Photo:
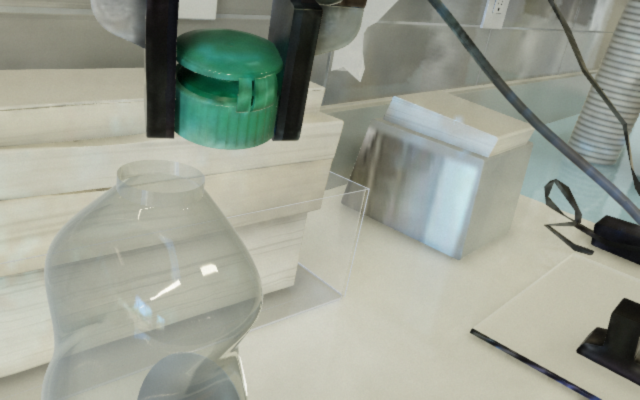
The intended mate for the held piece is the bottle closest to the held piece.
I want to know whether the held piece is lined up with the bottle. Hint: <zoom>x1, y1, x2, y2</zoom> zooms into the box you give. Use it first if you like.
<zoom>60, 60, 370, 370</zoom>
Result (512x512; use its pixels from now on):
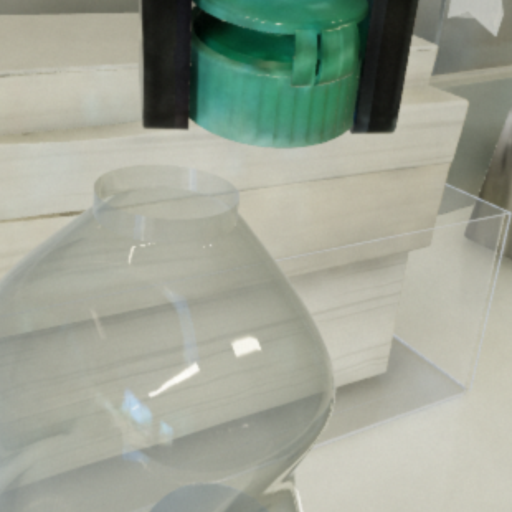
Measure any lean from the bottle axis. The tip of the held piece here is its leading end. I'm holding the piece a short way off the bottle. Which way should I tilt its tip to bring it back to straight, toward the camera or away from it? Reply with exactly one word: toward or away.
toward
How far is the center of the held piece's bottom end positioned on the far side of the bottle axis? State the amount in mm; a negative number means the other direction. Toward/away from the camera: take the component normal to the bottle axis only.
4.4
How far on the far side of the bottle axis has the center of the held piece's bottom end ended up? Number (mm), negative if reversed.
4.4
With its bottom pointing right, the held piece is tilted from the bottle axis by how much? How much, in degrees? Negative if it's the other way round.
1
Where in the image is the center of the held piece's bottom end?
(269, 100)
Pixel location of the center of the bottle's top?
(166, 213)
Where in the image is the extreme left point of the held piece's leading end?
(176, 91)
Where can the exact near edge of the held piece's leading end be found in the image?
(269, 148)
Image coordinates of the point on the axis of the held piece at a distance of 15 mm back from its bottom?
(276, 16)
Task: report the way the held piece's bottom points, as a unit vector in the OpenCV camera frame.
[-0.17, 0.79, 0.58]
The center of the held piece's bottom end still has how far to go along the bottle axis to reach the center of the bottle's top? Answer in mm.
20.2 mm
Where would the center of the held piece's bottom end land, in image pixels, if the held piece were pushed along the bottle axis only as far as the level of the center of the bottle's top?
(257, 211)
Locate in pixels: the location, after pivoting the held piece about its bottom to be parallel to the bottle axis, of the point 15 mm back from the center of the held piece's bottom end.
(278, 10)
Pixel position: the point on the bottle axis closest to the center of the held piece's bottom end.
(174, 97)
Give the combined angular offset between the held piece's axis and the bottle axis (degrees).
13°
